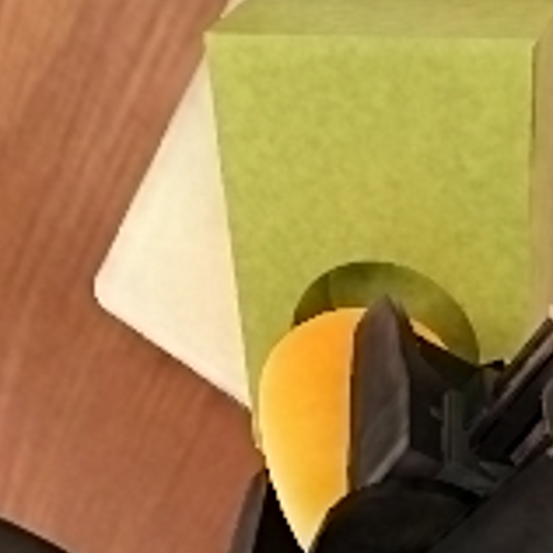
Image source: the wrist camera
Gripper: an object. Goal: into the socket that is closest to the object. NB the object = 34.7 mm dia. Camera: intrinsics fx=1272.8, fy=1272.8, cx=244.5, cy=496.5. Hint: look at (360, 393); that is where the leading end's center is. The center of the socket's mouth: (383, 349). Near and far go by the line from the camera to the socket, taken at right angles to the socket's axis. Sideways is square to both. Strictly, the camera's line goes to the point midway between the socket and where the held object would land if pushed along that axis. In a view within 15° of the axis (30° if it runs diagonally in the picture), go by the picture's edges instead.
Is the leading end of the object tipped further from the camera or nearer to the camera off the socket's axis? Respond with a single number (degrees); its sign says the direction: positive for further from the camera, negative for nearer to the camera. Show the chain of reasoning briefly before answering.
Leading end at (360, 393)
10 mm back along its center line: (359, 426)
If it were straight, that would be at (341, 425)
The difference has a component of 6.2 px nearer to the camera
At about 4.63 px/mm, that's 6.2 / 4.63 = 1.3 mm
Its rear end leans asin(1.3 / 10) = 7° that way, so its leading end points further from the camera
So: 7
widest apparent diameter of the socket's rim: 195 px
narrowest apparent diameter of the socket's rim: 159 px
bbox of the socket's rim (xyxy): [291, 261, 479, 430]
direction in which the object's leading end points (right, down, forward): [0.08, -0.62, 0.78]
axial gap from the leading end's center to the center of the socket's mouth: 15.2 mm
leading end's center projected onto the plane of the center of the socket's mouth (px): (386, 348)
